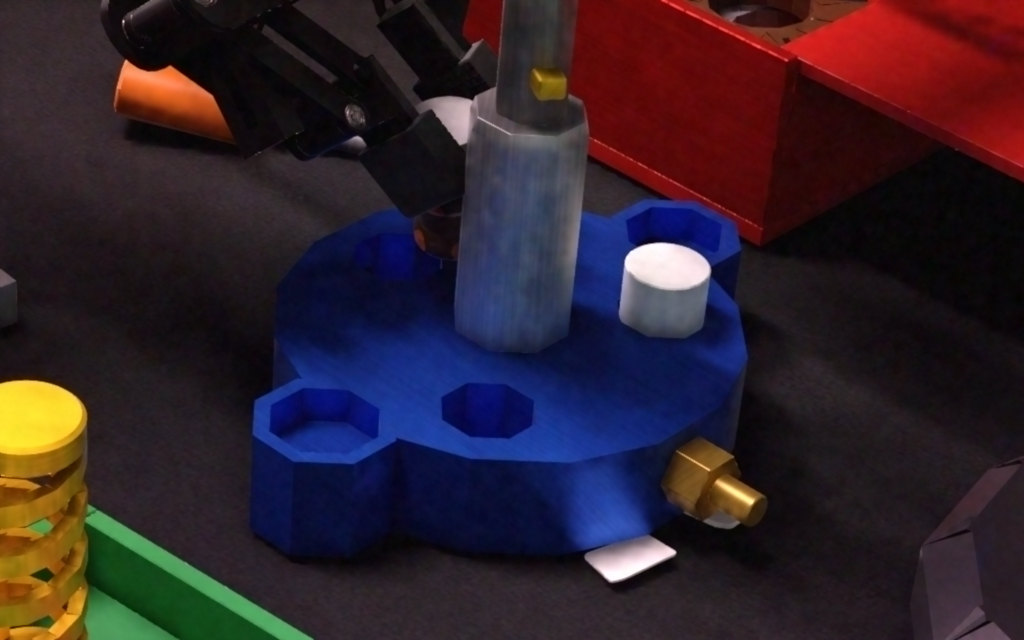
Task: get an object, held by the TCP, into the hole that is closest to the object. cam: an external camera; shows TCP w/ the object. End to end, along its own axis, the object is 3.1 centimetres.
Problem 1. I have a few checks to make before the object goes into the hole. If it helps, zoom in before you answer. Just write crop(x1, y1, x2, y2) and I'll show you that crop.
crop(260, 30, 610, 380)
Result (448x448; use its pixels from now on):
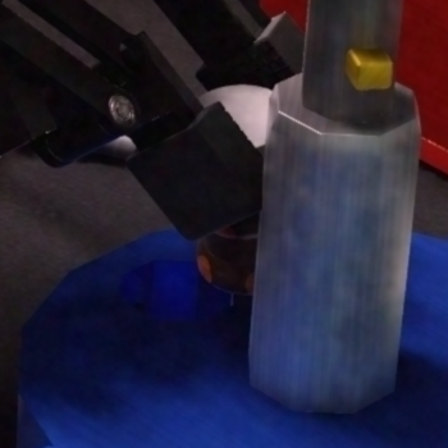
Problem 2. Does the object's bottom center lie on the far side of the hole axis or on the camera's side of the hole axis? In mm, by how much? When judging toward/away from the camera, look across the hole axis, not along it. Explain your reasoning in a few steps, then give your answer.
Bottom at (252, 265), hole at (177, 290)
Gap along the axis ≈ 5.8 mm
Pushed straight in, it lands at (249, 294)
Its miss has a component of 1.2 px away from the camera
Scale that way ≈ 3.17 px/mm
Offset = 1.2 / 3.17 = 0.4 mm
Answer: Far side, 0.4 mm
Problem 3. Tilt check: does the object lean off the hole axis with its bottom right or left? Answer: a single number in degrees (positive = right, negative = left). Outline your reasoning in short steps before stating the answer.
Bottom at (252, 265)
30 mm back along its center line: (237, 121)
If it were straight, that would be at (264, 109)
The difference has a component of 26.4 px left
At about 6.15 px/mm, that's 26.4 / 6.15 = 4.3 mm
Its tail end leans asin(4.3 / 30) = 8° that way, so its bottom points right
Answer: 8
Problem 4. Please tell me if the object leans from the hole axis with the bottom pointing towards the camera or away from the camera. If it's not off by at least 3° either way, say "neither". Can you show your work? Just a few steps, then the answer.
If it were straight, the object would be seen about 58° from end-on
It's seen about 51° from end-on
Its tail end leans 58 - 51 = 7° towards the camera, so its bottom points away from the camera
Answer: Away
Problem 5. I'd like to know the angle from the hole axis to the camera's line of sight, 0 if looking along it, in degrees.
58°
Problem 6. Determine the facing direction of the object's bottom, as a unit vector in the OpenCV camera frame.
[0.07, 0.76, 0.65]
